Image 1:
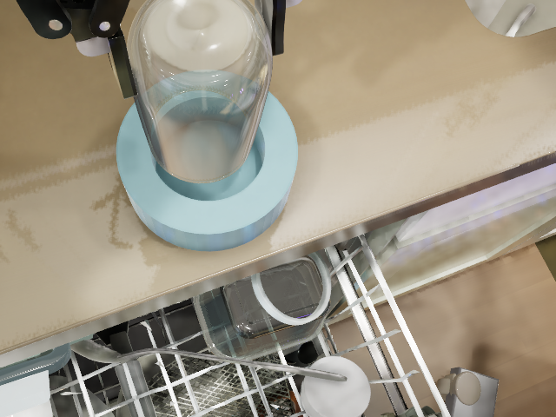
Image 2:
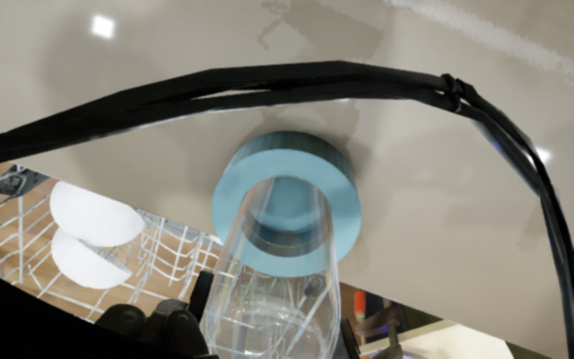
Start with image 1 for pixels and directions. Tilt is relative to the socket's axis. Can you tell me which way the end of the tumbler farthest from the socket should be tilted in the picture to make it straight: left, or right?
Left

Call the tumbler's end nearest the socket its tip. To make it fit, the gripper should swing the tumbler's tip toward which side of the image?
Right

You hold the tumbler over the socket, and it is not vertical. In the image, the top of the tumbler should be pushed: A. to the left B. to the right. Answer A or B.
A

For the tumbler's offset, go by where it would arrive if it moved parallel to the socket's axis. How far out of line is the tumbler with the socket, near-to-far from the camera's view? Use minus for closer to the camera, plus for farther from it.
+7 mm

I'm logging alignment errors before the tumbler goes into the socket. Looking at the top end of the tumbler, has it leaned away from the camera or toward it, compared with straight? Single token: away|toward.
toward

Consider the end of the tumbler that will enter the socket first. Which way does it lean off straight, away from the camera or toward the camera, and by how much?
Away from the camera, 2°

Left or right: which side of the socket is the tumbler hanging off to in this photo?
left

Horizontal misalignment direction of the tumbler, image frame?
left

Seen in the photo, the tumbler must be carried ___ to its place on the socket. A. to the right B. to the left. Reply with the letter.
A
